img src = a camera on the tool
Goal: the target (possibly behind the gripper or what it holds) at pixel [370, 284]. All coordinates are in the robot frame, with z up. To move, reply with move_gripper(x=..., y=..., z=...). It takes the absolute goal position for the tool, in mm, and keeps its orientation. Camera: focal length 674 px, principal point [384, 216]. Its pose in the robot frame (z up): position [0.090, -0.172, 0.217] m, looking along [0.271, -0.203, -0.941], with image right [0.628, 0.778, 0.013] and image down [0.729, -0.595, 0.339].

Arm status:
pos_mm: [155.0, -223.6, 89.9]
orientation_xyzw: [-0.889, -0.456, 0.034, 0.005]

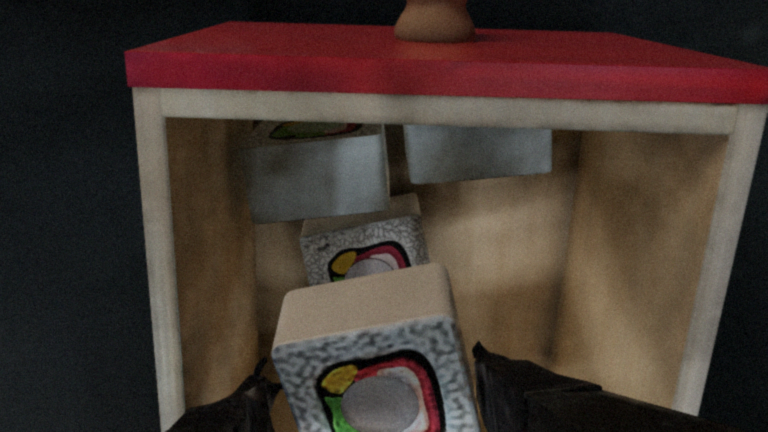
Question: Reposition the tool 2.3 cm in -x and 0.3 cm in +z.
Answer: move_gripper(x=132.0, y=-223.6, z=92.9)
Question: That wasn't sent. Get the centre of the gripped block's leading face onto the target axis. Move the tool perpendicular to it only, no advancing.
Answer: move_gripper(x=158.4, y=-229.7, z=89.9)
